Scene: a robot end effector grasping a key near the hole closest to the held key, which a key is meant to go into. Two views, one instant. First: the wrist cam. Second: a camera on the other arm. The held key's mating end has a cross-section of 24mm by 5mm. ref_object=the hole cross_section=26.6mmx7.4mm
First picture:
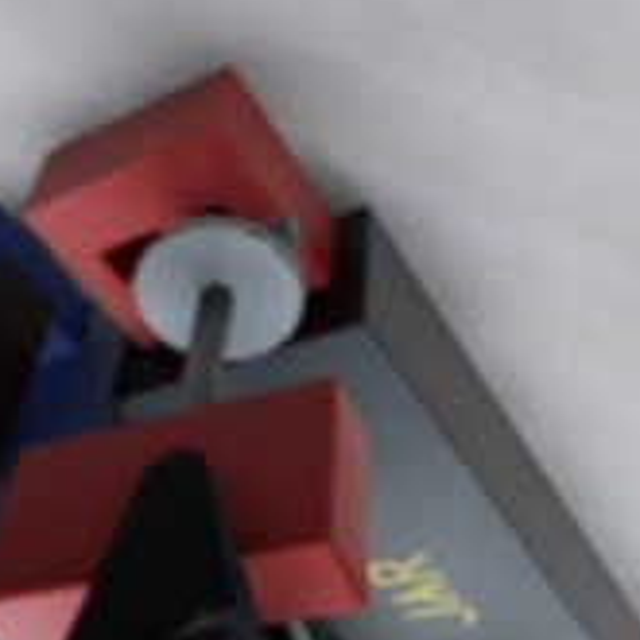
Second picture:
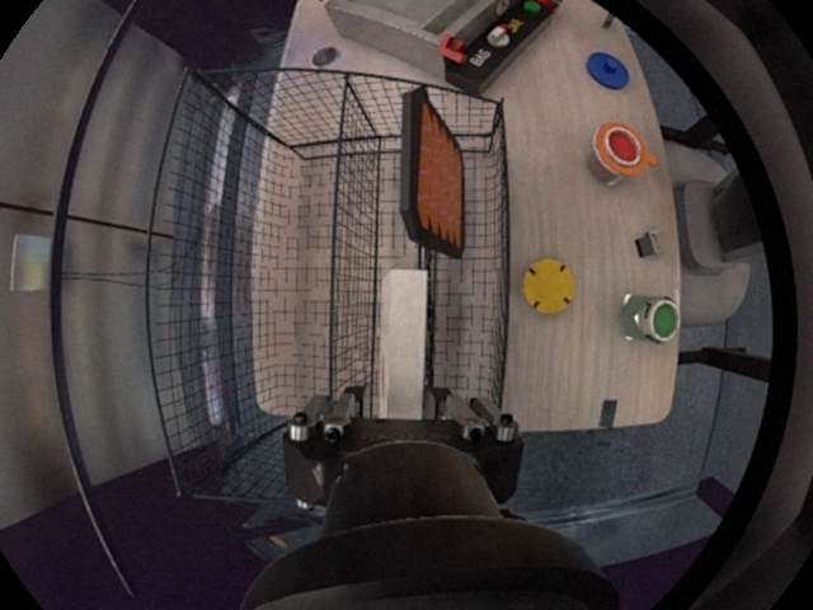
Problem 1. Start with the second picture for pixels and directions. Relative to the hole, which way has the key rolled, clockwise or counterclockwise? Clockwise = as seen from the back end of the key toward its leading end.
clockwise
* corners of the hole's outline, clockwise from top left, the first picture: [98, 254], [223, 203], [247, 235], [123, 282]
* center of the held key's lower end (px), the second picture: [552, 3]
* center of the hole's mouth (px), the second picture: [542, 3]
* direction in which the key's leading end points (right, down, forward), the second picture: [0.06, 0.01, 1.00]
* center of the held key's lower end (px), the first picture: [228, 239]
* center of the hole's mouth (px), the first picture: [171, 245]
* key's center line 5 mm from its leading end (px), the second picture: [553, 1]
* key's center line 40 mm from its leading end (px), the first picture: [192, 418]
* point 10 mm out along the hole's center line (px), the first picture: [160, 284]
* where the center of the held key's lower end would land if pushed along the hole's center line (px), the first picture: [235, 206]
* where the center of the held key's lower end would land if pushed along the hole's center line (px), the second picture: [551, 7]
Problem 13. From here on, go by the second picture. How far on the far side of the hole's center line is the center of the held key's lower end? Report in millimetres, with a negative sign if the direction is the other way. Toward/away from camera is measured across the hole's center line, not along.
-2
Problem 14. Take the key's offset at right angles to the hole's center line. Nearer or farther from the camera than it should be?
nearer
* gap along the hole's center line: 8 mm
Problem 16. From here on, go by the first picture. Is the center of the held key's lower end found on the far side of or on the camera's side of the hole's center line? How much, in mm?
camera's side, 12 mm
